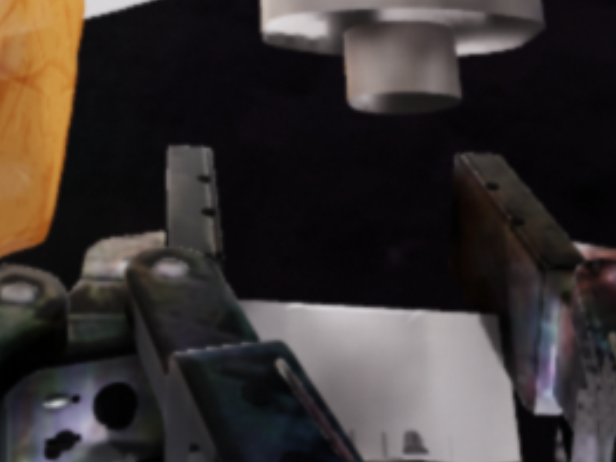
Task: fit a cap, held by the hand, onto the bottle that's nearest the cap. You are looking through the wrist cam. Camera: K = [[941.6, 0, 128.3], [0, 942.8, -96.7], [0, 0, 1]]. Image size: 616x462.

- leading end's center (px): (344, 308)
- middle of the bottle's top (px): (404, 103)
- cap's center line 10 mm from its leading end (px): (347, 380)
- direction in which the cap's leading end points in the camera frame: [0.05, -0.91, 0.42]
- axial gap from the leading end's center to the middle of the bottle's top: 31.3 mm
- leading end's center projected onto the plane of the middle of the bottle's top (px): (332, 105)
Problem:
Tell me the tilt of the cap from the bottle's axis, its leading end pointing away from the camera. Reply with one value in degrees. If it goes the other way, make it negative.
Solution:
+2
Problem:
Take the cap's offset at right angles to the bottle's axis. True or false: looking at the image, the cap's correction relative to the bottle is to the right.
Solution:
True
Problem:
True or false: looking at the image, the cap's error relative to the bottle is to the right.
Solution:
False
